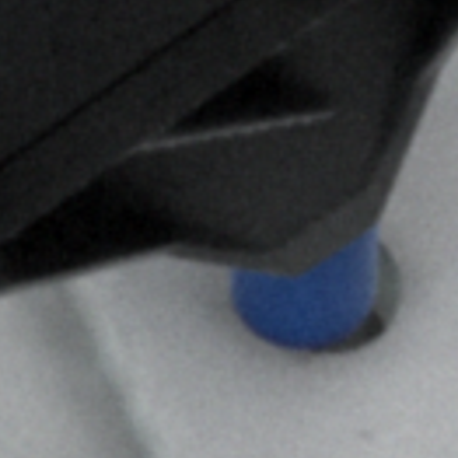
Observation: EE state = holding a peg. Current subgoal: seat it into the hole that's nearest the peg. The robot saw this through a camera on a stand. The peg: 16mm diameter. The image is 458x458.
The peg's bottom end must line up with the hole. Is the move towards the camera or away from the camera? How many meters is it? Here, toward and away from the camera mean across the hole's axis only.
0.0025 m away

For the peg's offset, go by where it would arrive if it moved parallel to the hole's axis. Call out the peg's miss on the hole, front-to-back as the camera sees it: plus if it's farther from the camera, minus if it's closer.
-2.5 mm

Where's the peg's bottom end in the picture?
[302, 287]

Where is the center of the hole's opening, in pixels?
[324, 285]

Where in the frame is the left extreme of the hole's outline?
[248, 273]

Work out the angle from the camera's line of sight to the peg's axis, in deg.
29

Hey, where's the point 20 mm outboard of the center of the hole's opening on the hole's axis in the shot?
[340, 189]

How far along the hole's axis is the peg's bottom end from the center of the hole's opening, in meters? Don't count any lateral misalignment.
0.0029 m

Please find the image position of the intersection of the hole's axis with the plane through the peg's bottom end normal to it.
[327, 271]

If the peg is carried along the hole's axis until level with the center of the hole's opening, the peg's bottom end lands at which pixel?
[300, 300]
